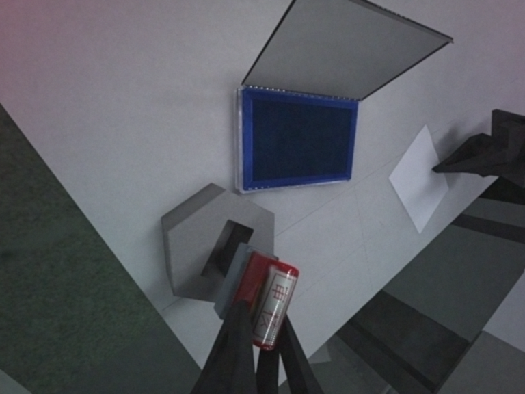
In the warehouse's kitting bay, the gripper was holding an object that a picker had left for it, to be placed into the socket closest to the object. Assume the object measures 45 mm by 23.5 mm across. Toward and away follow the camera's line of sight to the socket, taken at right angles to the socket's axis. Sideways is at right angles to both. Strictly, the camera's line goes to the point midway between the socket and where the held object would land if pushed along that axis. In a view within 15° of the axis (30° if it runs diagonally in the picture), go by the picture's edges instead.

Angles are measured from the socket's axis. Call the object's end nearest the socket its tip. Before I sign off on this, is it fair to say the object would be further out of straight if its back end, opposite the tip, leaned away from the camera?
No
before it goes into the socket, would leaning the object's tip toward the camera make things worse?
no
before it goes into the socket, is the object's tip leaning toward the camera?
no
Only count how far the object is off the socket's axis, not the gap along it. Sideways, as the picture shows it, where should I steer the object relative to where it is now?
Further right
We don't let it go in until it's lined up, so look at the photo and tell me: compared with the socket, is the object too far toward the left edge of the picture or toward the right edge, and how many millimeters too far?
Toward the left edge, 5 mm
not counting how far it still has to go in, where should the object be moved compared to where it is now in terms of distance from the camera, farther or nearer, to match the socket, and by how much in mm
nearer, 5 mm
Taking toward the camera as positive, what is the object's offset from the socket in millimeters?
-5 mm
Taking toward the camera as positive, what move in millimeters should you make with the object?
5 mm
